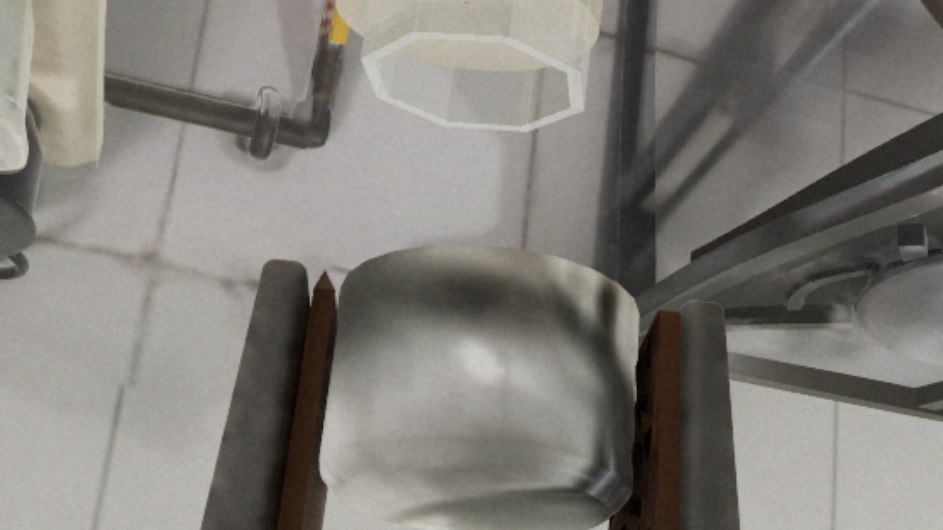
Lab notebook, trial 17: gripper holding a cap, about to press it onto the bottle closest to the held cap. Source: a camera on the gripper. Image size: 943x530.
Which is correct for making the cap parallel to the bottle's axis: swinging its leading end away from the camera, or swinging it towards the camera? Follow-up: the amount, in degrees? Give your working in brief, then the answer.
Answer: Leading end at [488, 308]
20 mm back along its center line: [471, 504]
If it were straight, that would be at [466, 508]
The difference has a component of 3.1 px towards the camera
At about 1.36 px/mm, that's 3.1 / 1.36 = 2.3 mm
Its back end leans asin(2.3 / 20) = 7° that way, so its leading end points away from the camera
Final answer: 7 degrees towards
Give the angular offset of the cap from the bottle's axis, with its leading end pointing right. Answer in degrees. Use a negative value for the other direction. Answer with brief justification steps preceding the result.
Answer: Leading end at [488, 308]
20 mm back along its center line: [471, 504]
If it were straight, that would be at [466, 508]
The difference has a component of 3.7 px right
At about 10.54 px/mm, that's 3.7 / 10.54 = 0.4 mm
Its back end leans asin(0.4 / 20) = 1° that way, so its leading end points left
Final answer: -1
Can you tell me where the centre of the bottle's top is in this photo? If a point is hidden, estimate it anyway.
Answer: [475, 86]
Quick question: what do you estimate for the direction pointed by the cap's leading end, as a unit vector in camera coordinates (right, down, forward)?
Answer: [0.09, -0.90, 0.42]
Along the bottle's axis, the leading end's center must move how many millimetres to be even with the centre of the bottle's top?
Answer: 24.2 mm
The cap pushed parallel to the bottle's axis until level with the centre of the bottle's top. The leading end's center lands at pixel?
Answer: [513, 90]
